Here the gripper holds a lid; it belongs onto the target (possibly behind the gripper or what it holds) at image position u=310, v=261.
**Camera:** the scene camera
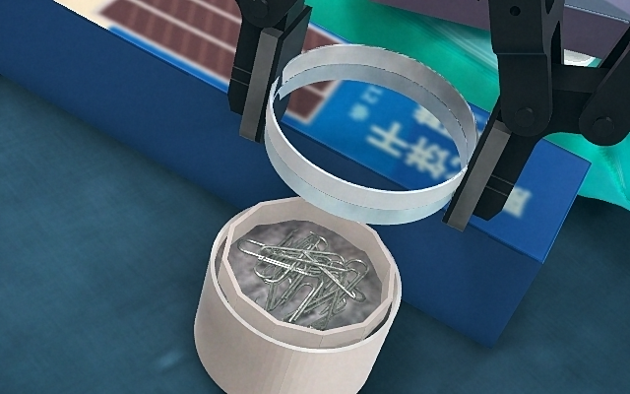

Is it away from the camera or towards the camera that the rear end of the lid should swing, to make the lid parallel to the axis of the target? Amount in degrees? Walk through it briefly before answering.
If it were straight, the lid would be seen about 49° from end-on
It's seen about 48° from end-on
Its rear end leans 49 - 48 = 1° towards the camera, so its leading end points away from the camera
Answer: away, 1 degree

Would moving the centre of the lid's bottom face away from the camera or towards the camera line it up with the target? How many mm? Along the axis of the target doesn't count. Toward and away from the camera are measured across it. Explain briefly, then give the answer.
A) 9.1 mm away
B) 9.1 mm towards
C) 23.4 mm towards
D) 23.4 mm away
Leading end at (364,147), target at (310,261)
Gap along the axis ≈ 26.7 mm
Pushed straight on, it lands at (341,211)
Its miss has a component of 57.5 px away from the camera
Scale that way ≈ 2.46 px/mm
Offset = 57.5 / 2.46 = 23.4 mm
Answer: C

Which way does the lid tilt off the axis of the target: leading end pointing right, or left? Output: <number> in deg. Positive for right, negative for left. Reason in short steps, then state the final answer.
Leading end at (364,147)
10 mm back along its center line: (372,122)
If it were straight, that would be at (373,121)
The difference has a component of 0.5 px left
At about 3.63 px/mm, that's 0.5 / 3.63 = 0.1 mm
Its rear end leans asin(0.1 / 10) = 1° that way, so its leading end points right
Answer: 1

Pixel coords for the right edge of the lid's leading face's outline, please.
(460,179)

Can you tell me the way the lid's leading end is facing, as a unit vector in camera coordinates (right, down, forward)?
[-0.20, 0.66, 0.72]
